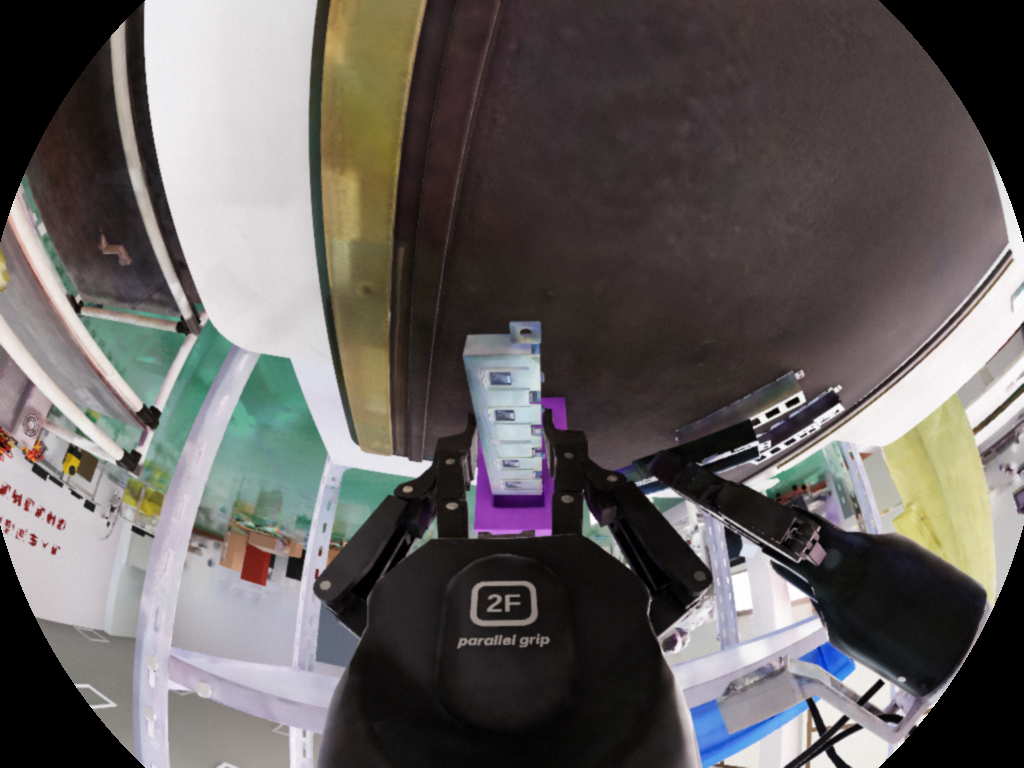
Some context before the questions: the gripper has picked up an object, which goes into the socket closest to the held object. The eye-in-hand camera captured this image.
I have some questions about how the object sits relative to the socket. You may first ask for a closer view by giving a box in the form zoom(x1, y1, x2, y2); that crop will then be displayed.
zoom(440, 320, 640, 520)
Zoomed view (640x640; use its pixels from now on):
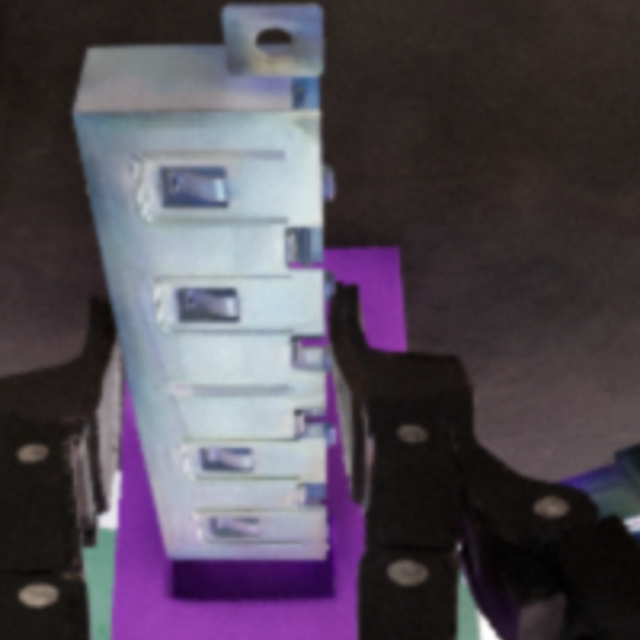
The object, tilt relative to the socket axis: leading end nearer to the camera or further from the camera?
Nearer
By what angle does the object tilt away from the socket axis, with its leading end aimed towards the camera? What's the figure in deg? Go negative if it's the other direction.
11
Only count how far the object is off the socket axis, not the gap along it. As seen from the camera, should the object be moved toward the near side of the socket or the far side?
near
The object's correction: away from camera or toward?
Toward the camera.
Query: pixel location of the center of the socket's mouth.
(250, 557)
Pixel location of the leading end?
(248, 531)
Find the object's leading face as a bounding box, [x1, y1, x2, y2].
[167, 500, 327, 563]
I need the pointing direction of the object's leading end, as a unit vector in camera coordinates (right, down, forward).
[0.05, 0.74, 0.68]
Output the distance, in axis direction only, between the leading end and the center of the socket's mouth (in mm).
6.0 mm
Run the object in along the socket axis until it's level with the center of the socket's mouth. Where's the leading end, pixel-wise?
(249, 541)
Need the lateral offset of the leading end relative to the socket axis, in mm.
3.5 mm
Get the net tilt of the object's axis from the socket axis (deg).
11°
